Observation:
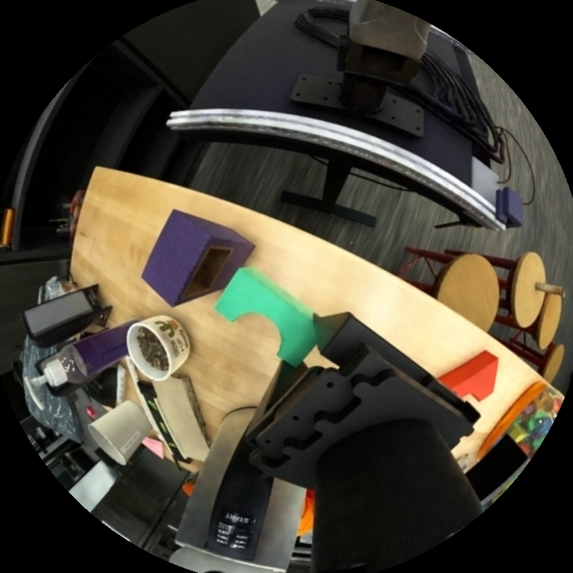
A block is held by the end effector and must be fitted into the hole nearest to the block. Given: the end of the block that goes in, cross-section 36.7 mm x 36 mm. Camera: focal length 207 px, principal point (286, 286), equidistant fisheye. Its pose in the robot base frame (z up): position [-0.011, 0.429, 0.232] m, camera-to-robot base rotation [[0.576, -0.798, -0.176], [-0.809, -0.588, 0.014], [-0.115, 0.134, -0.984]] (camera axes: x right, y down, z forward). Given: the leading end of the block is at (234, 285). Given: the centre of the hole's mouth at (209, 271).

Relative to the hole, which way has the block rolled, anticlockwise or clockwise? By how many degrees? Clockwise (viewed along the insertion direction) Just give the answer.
Clockwise, 1°
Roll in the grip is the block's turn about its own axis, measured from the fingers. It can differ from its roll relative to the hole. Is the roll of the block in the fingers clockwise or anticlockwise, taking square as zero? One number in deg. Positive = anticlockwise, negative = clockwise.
-1
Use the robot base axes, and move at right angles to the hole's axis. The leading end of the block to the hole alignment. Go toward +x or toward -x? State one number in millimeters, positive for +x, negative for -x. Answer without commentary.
-2.1
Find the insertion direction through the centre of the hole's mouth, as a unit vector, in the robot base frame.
[0.00, 1.00, 0.00]
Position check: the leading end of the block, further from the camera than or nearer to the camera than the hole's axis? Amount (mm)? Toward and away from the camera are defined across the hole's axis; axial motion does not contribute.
Unclear from this view: probably between 5.0 mm nearer and 5.0 mm further. I'd look again from closer, or from another side.
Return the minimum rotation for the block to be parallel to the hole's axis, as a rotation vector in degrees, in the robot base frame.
[0, 0, 0]
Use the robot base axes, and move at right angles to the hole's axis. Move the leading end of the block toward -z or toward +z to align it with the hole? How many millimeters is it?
+z, 4.2 mm
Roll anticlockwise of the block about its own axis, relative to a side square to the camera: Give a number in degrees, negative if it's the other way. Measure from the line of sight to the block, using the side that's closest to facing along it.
17
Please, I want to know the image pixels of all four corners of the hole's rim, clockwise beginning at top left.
(210, 248), (231, 250), (208, 288), (183, 296)
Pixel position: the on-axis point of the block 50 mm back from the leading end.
(285, 324)
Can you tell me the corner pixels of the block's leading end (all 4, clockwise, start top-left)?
(239, 267), (253, 266), (230, 300), (213, 308)
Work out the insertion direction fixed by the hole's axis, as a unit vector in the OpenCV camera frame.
[-0.81, -0.59, 0.01]
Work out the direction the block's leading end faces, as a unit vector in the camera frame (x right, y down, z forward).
[-0.81, -0.59, 0.02]
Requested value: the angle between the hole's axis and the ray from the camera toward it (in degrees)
69°
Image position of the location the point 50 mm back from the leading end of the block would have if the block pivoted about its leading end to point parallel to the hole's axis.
(285, 323)
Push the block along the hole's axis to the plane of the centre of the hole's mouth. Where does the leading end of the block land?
(212, 269)
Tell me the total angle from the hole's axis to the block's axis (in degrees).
0°
